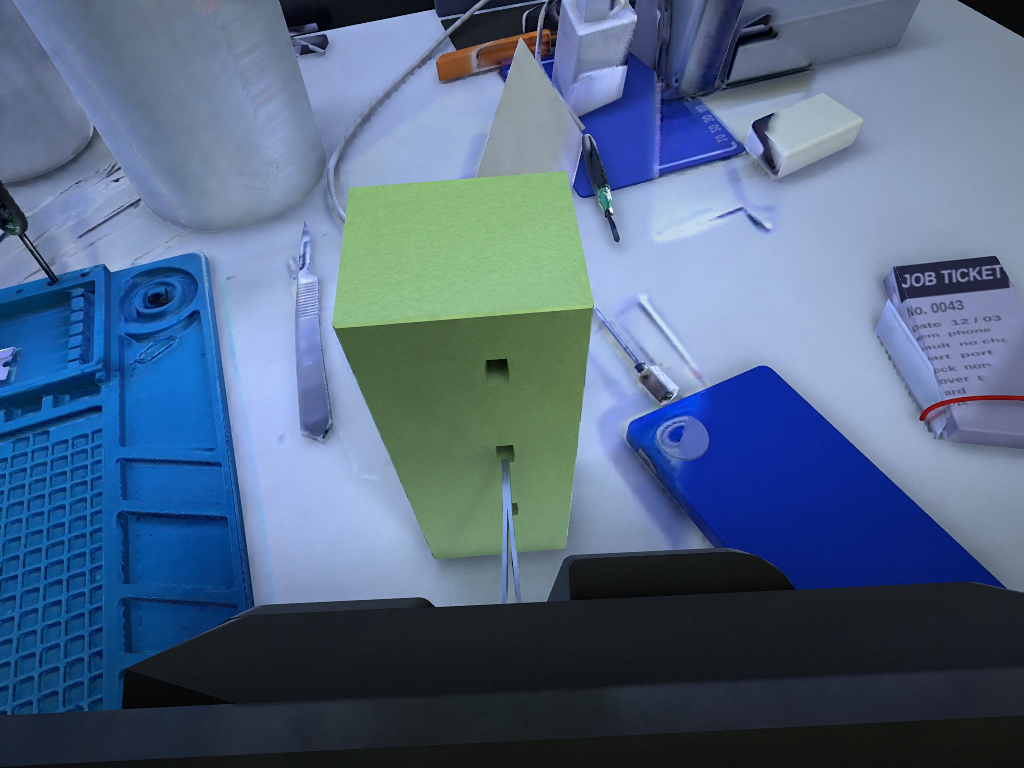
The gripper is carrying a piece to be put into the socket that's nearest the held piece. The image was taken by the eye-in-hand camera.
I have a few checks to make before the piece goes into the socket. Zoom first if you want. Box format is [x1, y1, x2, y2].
[390, 410, 590, 610]
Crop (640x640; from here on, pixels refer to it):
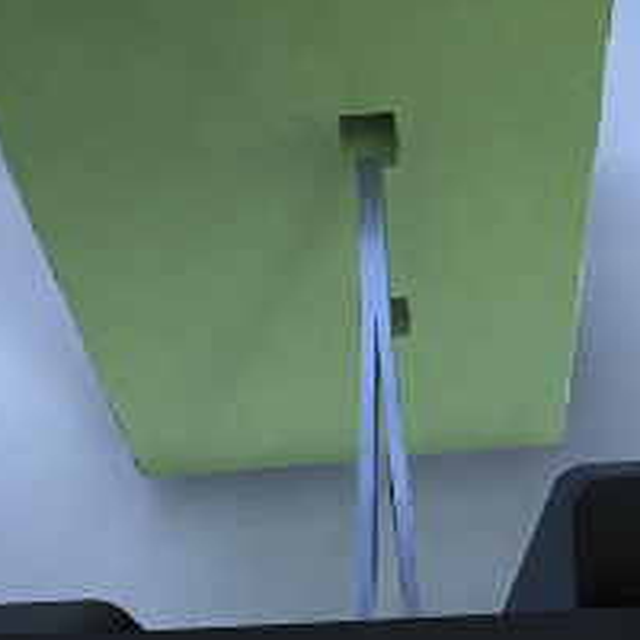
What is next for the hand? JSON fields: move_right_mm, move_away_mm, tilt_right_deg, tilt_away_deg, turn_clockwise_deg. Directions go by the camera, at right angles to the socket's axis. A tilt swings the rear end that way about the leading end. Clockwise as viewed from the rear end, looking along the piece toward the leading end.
{"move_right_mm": 0.0, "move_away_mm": 1.8, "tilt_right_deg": 1, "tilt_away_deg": 8, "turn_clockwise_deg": 0}
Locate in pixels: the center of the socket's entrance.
(367,142)
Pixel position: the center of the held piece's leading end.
(369,165)
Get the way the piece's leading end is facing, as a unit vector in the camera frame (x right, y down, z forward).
[-0.05, -0.74, 0.67]
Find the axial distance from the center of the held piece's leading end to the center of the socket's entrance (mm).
3.1
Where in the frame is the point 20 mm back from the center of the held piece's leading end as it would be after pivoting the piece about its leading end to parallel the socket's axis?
(387,399)
